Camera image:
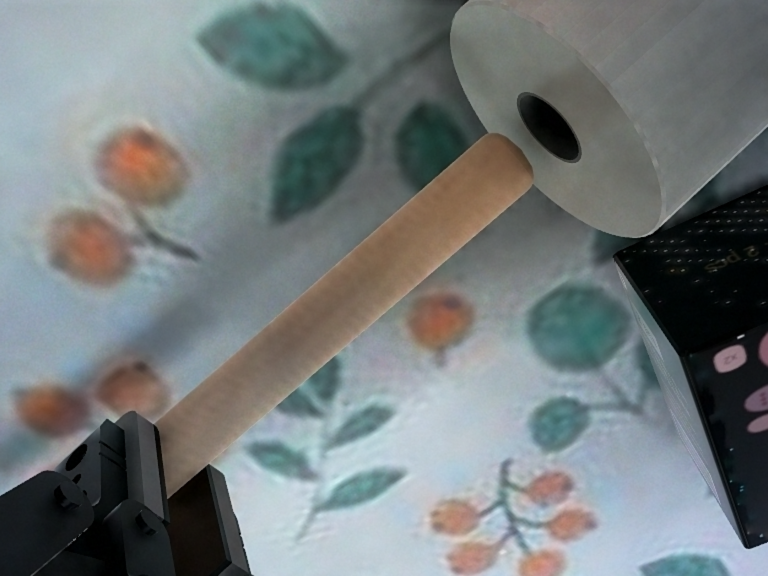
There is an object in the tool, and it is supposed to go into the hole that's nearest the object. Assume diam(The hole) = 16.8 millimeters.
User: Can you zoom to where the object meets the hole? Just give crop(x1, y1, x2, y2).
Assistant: crop(270, 0, 610, 340)
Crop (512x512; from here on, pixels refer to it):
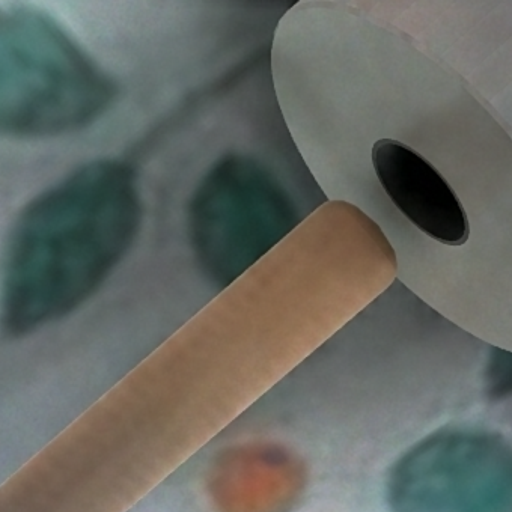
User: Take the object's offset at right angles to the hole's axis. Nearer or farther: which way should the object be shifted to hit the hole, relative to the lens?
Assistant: Nearer
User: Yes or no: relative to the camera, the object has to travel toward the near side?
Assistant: Yes
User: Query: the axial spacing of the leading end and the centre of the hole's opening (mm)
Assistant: 3.4 mm
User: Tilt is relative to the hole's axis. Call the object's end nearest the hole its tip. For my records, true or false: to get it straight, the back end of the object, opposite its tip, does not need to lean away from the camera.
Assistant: True
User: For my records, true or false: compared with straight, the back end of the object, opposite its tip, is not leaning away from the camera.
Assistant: False
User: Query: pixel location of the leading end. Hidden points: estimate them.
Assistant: (378, 225)
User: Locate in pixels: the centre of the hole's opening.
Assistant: (419, 193)
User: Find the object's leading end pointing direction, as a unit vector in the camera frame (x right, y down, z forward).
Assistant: [0.75, -0.65, -0.12]
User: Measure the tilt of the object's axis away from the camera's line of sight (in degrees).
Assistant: 84°
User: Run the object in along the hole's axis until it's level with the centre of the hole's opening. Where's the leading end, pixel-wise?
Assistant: (395, 210)
